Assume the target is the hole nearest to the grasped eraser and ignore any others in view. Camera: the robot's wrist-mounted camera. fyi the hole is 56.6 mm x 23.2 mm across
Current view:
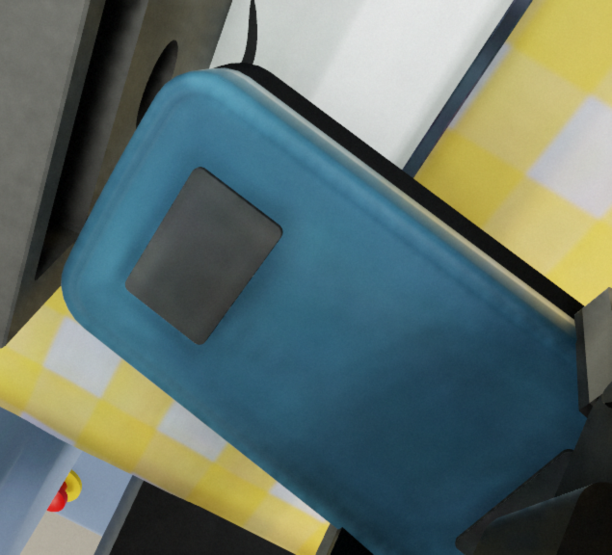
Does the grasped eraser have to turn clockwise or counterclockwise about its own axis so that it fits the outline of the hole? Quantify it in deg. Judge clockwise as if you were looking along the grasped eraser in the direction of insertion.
1.0° counterclockwise

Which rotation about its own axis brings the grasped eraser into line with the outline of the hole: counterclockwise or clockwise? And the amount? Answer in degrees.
1.0° counterclockwise

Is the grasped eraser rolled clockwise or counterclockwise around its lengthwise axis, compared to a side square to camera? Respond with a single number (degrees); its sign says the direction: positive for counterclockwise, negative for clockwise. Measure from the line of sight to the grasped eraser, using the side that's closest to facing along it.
27.6

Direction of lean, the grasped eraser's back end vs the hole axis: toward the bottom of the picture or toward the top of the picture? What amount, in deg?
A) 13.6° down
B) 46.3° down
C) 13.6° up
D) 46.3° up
A

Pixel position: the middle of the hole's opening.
(92, 134)

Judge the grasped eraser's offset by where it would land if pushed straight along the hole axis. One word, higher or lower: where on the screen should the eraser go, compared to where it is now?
higher

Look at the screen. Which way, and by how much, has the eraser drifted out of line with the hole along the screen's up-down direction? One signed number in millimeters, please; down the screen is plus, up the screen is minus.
+3.2 mm

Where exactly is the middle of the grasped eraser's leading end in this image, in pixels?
(132, 170)

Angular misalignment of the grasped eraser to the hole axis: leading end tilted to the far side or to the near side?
far side

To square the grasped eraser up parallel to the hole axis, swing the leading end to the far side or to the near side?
near side
